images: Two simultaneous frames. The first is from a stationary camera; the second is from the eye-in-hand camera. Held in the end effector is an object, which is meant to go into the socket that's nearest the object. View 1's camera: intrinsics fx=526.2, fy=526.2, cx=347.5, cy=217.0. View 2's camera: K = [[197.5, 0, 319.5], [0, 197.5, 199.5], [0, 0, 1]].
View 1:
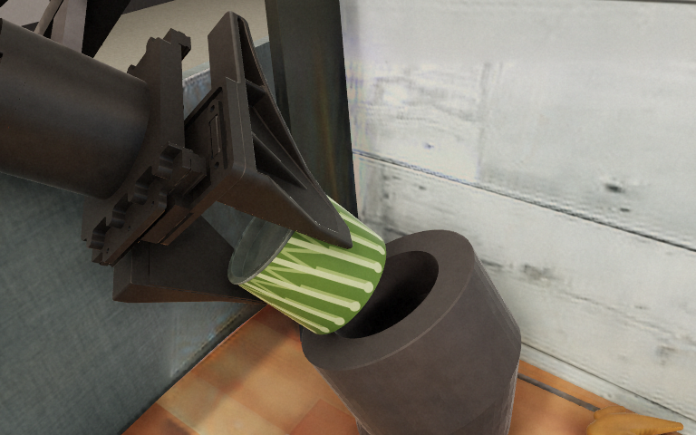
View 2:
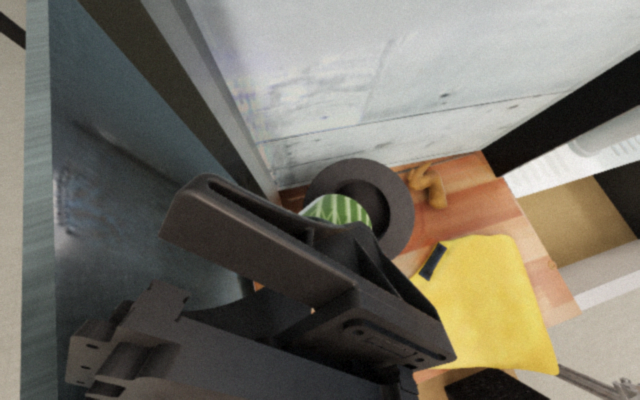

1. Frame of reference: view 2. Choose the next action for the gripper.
Tilt the object's rear end 17° toward the top of the picture, pivoting on its leading end. Shift the object 12.7 mm to the right and 11.2 mm toward the top of the picture. Then push it straight in.
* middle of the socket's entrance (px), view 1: (382, 291)
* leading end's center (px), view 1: (345, 282)
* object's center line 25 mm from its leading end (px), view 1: (311, 259)
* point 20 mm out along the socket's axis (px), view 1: (364, 265)
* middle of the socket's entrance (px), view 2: (352, 214)
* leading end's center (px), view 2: (336, 227)
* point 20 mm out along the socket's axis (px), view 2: (348, 216)
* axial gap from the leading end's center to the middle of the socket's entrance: 14.0 mm
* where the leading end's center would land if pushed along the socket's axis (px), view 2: (340, 225)
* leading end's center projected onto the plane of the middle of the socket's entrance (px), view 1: (357, 300)
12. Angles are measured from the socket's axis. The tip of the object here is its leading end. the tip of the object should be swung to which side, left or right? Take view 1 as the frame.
left
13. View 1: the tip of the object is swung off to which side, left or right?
right
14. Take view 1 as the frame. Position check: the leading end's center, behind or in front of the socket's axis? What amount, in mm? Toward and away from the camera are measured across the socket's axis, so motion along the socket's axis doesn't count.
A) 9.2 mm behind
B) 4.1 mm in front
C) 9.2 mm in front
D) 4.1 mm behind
A
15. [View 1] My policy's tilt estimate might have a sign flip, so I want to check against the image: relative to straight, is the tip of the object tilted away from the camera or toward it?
The tip is tilted away from the camera.
